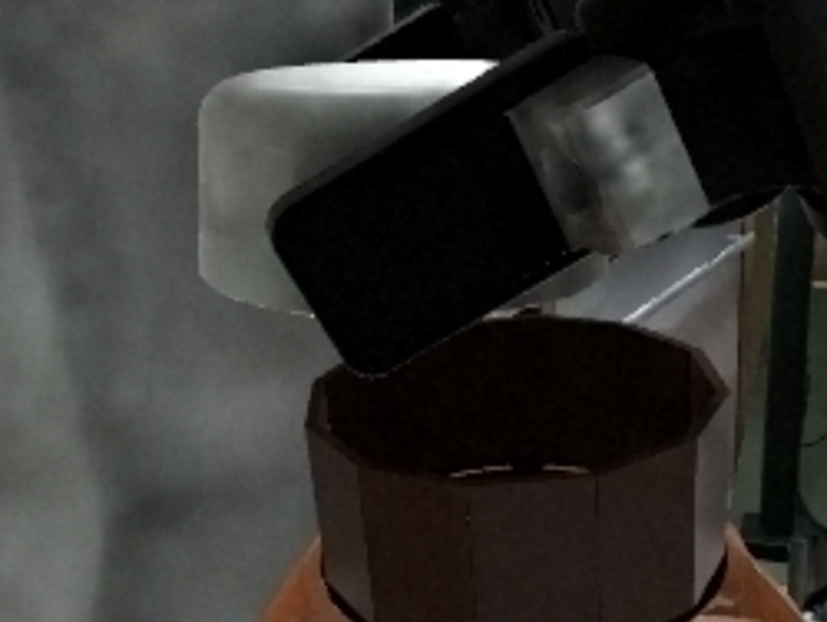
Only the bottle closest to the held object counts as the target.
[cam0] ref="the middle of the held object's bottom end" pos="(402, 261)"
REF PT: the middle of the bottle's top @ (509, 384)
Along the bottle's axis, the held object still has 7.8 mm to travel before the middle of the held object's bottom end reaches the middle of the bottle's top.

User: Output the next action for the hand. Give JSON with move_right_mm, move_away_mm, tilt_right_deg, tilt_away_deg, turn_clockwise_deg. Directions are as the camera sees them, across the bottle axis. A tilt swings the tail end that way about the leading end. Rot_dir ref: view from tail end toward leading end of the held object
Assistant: {"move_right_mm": 11.8, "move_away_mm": -26.1, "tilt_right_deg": -5, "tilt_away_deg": -3, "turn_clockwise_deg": 0}
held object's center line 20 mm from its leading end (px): (401, 108)
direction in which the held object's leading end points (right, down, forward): [0.02, 0.93, 0.37]
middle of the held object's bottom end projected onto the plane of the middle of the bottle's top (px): (408, 316)
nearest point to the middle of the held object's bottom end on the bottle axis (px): (505, 320)
